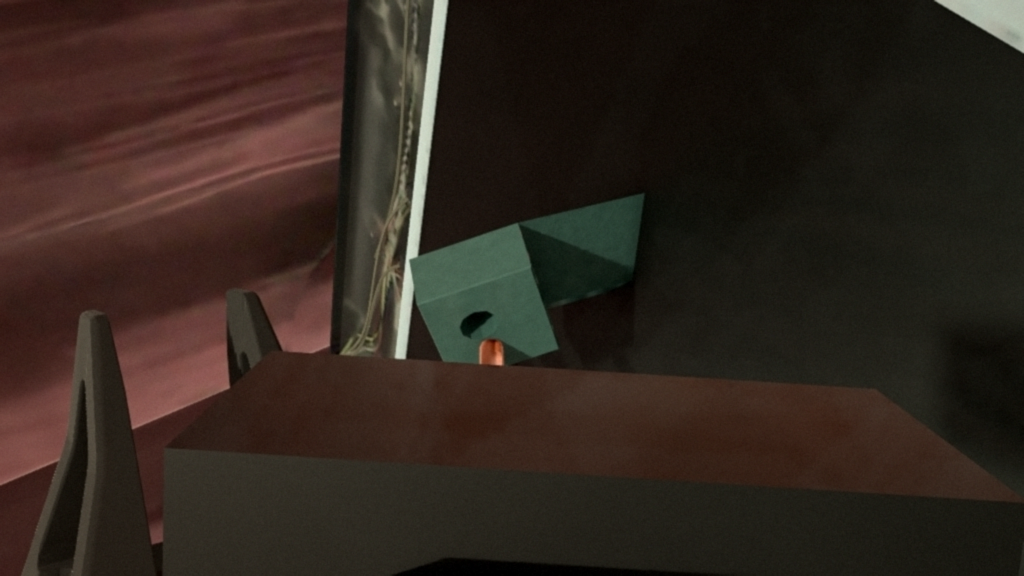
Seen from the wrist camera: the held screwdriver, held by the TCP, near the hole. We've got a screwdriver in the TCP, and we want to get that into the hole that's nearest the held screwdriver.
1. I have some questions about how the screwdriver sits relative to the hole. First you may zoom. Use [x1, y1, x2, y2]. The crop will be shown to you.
[410, 260, 540, 390]
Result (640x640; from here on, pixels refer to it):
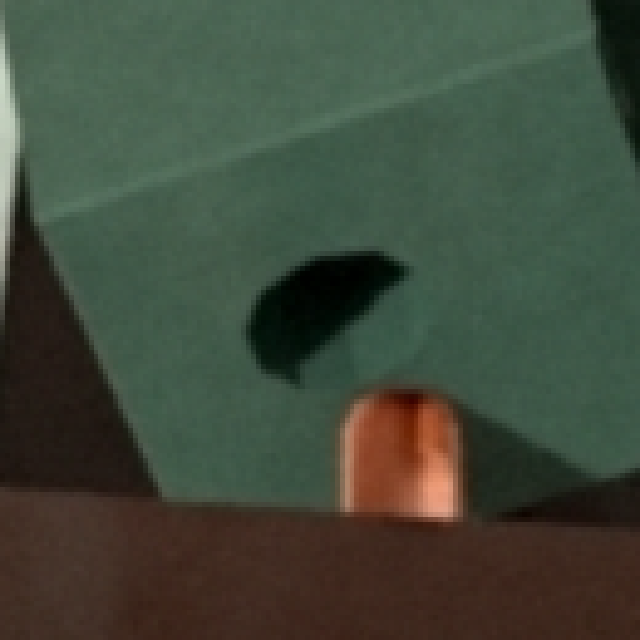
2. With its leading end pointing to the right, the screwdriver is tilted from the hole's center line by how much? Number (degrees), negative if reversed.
10
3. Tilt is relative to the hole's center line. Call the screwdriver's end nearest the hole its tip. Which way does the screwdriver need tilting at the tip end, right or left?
Left
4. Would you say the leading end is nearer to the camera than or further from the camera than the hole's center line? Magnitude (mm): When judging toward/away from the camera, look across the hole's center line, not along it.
further, 8 mm
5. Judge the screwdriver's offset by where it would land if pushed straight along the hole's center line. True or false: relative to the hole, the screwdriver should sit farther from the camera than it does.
False
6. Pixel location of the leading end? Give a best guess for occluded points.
(400, 430)
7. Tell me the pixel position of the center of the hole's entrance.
(339, 321)
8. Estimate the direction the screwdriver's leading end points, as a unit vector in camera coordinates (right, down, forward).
[0.00, -0.63, 0.78]
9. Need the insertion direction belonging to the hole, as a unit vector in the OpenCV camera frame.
[-0.18, -0.64, 0.75]
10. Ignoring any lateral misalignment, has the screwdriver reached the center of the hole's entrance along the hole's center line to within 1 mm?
yes
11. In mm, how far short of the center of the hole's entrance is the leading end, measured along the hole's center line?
1 mm
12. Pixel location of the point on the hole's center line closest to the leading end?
(341, 328)
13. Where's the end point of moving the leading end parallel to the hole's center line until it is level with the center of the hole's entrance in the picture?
(399, 422)
